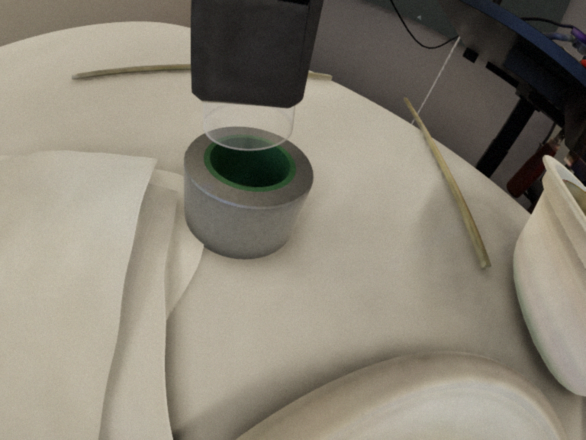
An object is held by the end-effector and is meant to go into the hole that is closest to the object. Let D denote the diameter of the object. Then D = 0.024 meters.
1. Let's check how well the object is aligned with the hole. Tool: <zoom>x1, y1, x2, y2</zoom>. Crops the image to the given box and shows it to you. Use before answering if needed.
<zoom>160, 60, 330, 230</zoom>
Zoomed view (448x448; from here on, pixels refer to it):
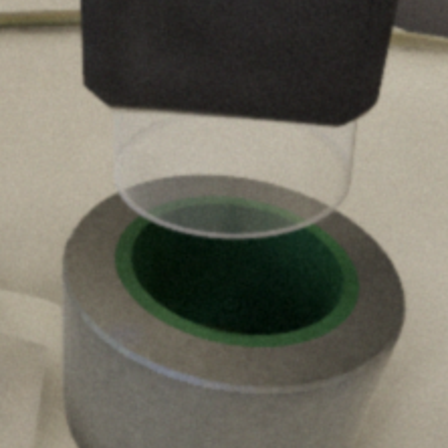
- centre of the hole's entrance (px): (239, 262)
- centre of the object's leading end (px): (232, 167)
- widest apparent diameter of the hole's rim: 215 px
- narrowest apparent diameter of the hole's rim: 127 px
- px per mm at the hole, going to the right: 8.5
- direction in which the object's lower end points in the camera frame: [-0.14, 0.62, 0.77]
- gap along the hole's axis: 14.4 mm
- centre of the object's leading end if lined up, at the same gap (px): (262, 155)
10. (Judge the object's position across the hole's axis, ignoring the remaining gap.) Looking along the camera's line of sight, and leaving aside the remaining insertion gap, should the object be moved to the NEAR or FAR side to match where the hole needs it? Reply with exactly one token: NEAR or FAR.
FAR
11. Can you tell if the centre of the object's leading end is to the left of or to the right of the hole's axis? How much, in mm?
left, 2.8 mm
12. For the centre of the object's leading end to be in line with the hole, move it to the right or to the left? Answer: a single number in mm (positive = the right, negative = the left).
2.8
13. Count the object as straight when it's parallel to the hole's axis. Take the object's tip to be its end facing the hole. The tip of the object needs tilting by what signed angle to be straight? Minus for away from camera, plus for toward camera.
+4°
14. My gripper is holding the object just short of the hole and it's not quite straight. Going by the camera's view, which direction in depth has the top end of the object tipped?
Toward the camera
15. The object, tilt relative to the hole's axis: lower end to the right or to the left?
right
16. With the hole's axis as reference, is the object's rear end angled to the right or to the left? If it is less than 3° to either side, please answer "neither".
left
